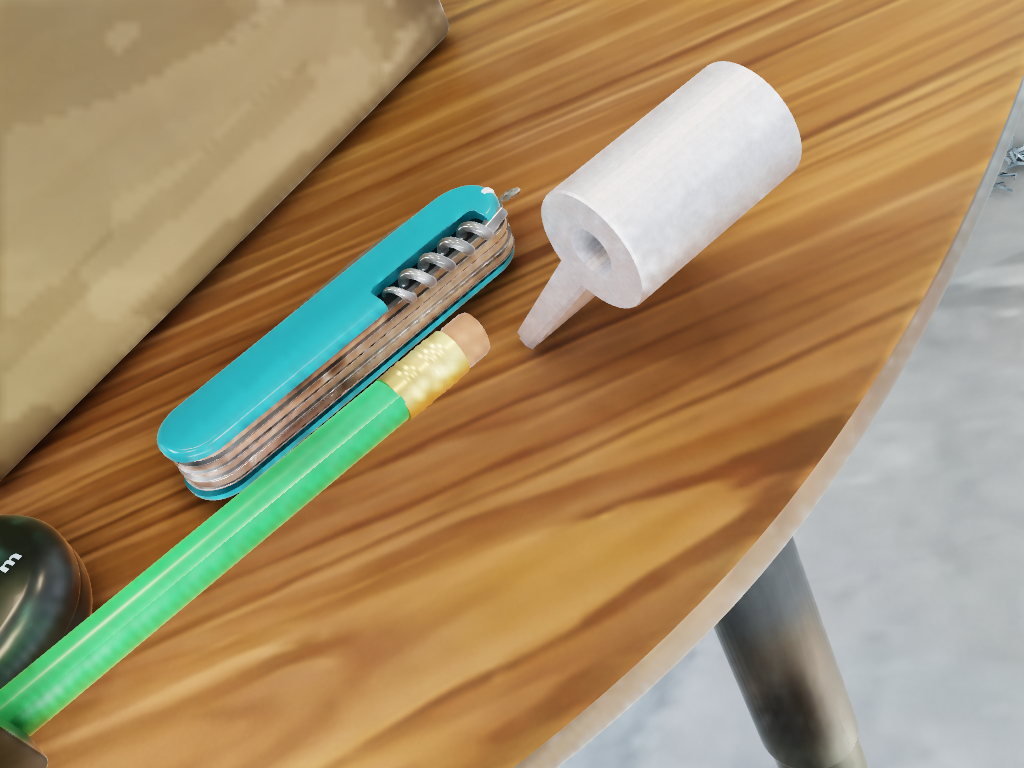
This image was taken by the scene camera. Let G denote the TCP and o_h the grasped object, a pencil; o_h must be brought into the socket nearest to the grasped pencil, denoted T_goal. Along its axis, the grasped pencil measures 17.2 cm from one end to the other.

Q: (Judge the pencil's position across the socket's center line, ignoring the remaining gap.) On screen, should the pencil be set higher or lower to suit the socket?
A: lower

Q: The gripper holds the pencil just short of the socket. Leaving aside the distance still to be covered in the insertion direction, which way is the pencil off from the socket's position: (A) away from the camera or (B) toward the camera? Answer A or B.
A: B

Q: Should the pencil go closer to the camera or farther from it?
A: Farther

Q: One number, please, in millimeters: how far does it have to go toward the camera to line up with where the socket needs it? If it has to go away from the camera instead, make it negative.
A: -3.1 mm
